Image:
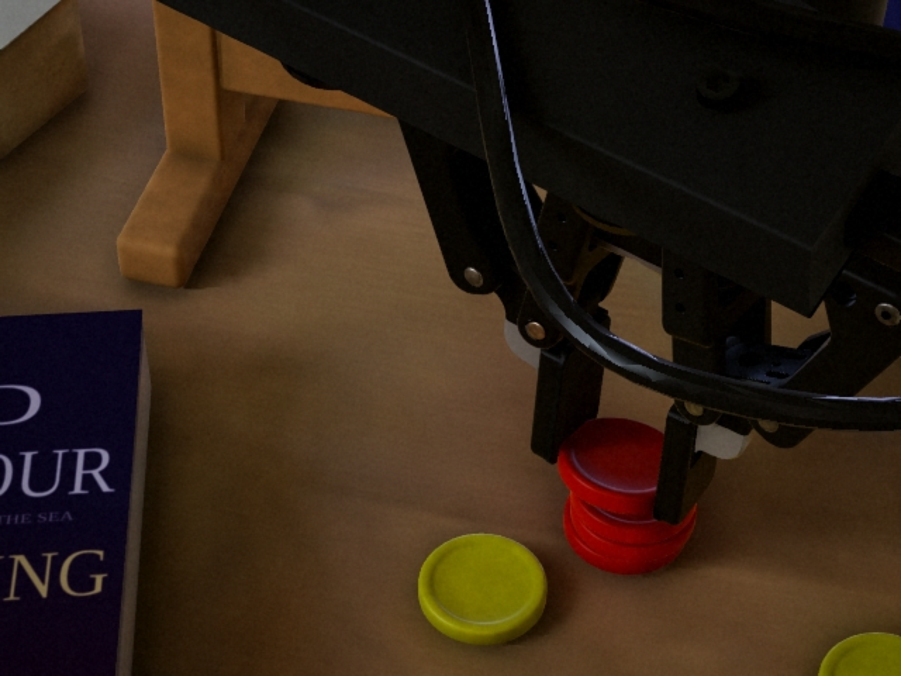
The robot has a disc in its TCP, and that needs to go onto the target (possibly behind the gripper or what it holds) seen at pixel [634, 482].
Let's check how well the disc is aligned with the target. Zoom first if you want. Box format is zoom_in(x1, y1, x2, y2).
zoom_in(470, 350, 740, 620)
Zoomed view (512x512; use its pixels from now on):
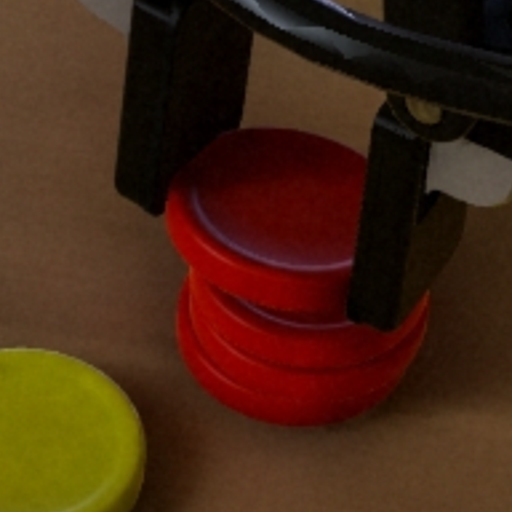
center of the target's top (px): (311, 250)
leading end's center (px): (284, 234)
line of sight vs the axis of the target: 42°
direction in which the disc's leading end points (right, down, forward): [-0.13, 0.80, 0.58]
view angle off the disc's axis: 52°

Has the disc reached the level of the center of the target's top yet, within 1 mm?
no
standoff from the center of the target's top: 6.7 mm
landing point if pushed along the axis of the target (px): (280, 268)
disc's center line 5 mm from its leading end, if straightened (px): (287, 208)

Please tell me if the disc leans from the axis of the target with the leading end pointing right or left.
left

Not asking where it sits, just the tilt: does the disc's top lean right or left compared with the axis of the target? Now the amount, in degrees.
5° right

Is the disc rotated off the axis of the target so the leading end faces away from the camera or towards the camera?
towards

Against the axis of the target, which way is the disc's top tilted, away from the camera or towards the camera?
away

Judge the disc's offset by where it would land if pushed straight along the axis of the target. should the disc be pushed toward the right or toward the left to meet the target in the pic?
toward the right

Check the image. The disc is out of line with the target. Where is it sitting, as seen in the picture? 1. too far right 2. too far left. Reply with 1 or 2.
2

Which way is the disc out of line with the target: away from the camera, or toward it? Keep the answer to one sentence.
It is out of line toward the camera.

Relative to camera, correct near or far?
Far
